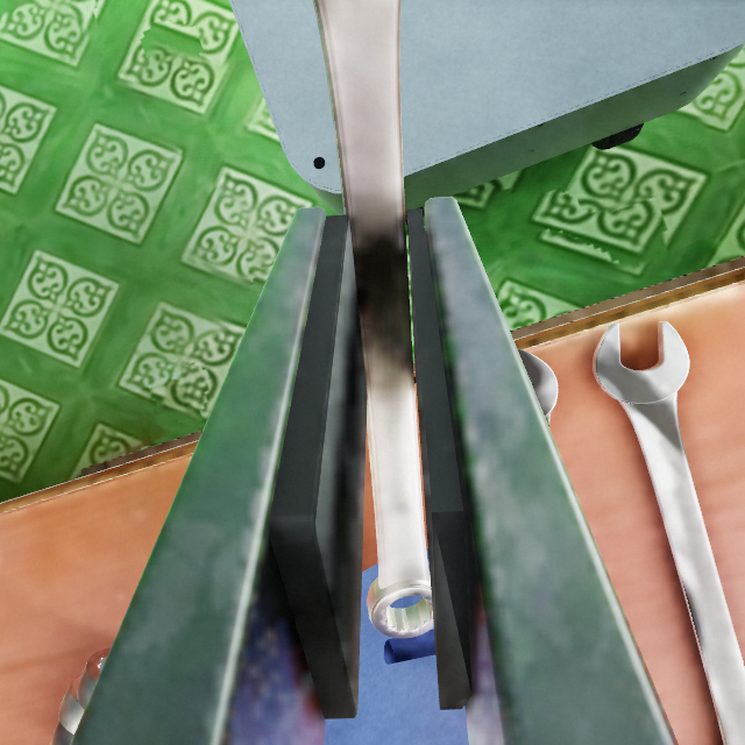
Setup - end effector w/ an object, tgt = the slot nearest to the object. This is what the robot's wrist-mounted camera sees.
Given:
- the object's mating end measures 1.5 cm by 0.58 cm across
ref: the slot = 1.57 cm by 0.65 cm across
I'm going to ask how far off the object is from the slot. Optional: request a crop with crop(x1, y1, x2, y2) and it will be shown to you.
crop(230, 345, 630, 745)
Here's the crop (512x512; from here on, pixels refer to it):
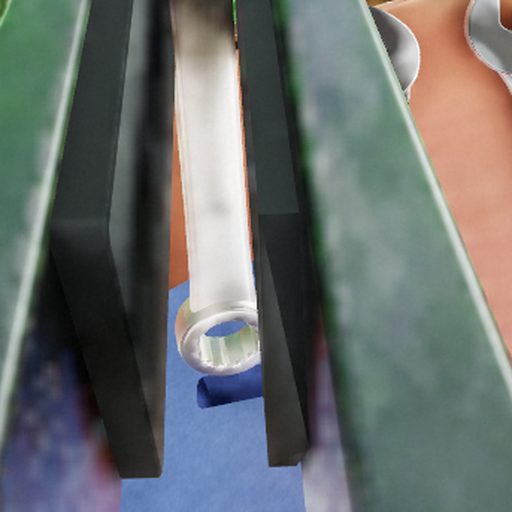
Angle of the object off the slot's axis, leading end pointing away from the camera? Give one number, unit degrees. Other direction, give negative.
8
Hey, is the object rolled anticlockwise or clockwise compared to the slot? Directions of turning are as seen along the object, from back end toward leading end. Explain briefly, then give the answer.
Across its leading end, its midline runs from (199, 368) to (256, 357)
Matched to the slot, that would run from (199, 364) to (257, 361)
So it's rolled about 9° anticlockwise
Answer: anticlockwise
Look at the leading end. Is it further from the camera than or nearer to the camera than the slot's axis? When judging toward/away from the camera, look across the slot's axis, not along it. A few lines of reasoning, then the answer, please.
Leading end at (228, 362), slot at (242, 384)
Gap along the axis ≈ 9.3 mm
Pushed straight in, it lands at (244, 404)
Its miss has a component of 19.4 px nearer to the camera
Scale that way ≈ 4.93 px/mm
Offset = 19.4 / 4.93 = 3.9 mm
Answer: nearer
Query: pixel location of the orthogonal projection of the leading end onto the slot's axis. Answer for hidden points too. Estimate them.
(225, 343)
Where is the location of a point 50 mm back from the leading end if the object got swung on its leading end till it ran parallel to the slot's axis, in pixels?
(118, 91)
